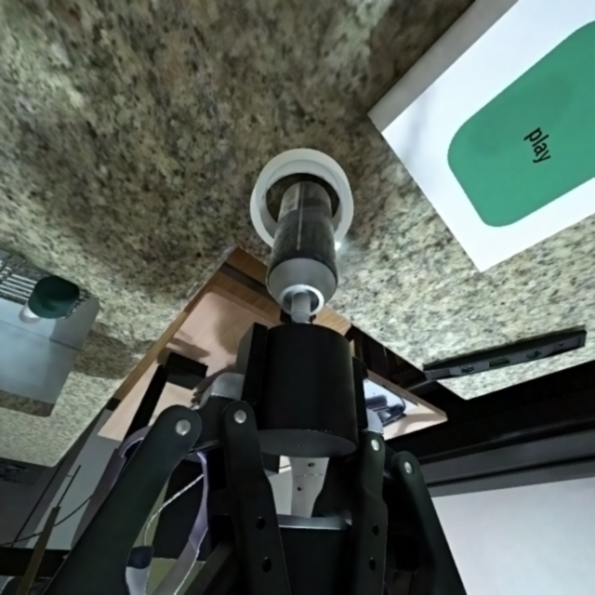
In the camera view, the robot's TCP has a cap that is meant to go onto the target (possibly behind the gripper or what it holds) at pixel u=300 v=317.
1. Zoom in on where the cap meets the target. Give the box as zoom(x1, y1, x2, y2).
zoom(250, 270, 450, 470)
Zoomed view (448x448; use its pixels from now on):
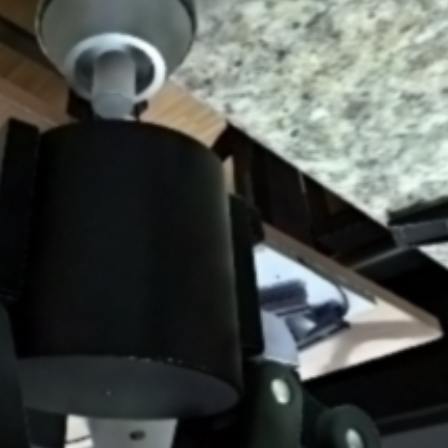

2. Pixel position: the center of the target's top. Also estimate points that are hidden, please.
[112, 107]

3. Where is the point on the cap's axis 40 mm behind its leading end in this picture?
[109, 356]

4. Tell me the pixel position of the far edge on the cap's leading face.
[116, 227]

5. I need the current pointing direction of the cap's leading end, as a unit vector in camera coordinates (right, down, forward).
[0.06, -0.75, 0.66]

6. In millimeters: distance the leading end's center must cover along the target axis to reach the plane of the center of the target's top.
25.9 mm

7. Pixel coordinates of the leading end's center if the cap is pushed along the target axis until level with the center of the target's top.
[121, 101]

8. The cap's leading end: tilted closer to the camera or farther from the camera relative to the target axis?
Closer

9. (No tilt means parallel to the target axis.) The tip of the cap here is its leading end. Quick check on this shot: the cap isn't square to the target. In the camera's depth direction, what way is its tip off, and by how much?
Toward the camera, 5°

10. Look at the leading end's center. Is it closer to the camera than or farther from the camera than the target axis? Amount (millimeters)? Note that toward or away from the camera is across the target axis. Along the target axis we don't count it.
Closer, 2.6 mm

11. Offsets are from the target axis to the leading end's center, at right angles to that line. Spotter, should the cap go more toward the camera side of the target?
No

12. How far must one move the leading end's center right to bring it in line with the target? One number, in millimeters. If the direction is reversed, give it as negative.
-2.4

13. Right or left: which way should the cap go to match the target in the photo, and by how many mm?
Left, 2.4 mm
